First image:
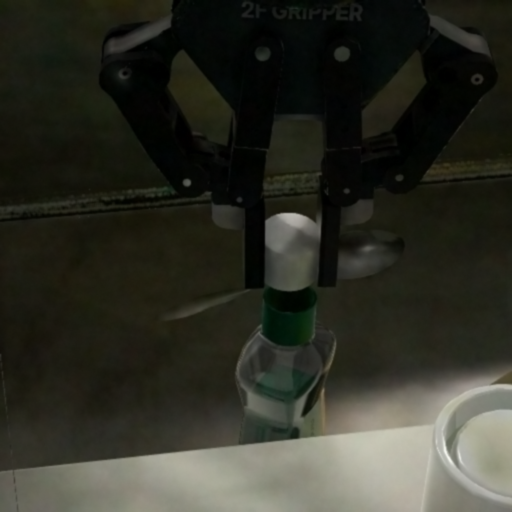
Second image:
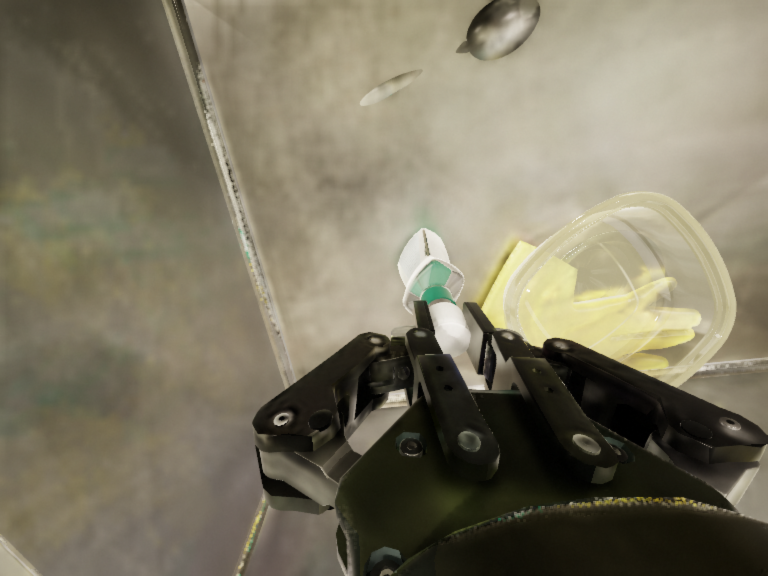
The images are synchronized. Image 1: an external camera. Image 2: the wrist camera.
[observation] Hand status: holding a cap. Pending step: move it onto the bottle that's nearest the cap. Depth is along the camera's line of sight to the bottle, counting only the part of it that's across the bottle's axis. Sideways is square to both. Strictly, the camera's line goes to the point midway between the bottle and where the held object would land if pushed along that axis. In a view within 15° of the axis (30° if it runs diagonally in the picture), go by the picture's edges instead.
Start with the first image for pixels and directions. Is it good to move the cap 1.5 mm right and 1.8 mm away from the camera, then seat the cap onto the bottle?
No. That move goes the wrong way. Swing the cap's rear end 6 degrees away from the camera, pivoting on its leading end. Move the cap 1.5 mm right and 1.8 mm towards the camera. Then guide it straight on.

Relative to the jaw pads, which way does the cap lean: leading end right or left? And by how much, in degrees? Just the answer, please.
0 degrees

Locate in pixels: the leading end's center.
x=287, y=268

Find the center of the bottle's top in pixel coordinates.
x=289, y=296

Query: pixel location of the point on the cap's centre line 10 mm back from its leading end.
x=289, y=250

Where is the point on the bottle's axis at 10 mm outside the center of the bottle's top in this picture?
x=291, y=276

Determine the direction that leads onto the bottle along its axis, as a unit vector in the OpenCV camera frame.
[-0.03, 0.77, 0.64]

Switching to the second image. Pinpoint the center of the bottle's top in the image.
x=440, y=312

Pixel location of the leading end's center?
x=442, y=319

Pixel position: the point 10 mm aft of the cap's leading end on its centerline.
x=445, y=331

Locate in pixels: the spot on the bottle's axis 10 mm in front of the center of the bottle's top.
x=443, y=321

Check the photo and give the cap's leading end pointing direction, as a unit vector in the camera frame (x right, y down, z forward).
[0.00, -0.49, 0.87]

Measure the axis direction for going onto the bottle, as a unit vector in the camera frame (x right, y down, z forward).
[0.00, -0.39, 0.92]

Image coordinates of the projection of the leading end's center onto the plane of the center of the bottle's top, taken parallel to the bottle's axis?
x=438, y=309

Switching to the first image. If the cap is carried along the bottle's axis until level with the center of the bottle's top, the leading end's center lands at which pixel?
x=286, y=293

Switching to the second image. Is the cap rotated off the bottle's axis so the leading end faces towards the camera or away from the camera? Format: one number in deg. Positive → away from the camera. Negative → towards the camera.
-6
